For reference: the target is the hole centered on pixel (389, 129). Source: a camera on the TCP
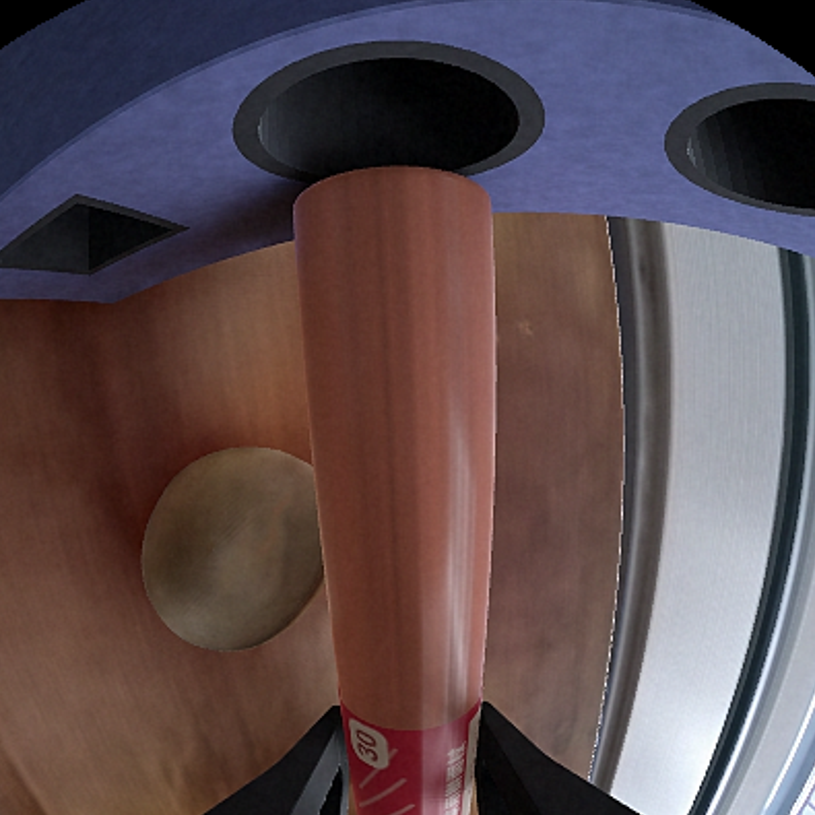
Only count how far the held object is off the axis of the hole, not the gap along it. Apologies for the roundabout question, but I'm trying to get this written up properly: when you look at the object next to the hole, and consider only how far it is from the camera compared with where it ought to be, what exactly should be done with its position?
Move it closer to the camera
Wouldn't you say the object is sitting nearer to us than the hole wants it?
No
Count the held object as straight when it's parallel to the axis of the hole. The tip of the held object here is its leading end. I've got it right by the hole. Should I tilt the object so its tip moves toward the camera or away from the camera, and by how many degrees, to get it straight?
Tip away from the camera, 6.4°
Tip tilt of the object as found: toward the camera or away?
As found, the tip is tilted 6.4° toward the camera.
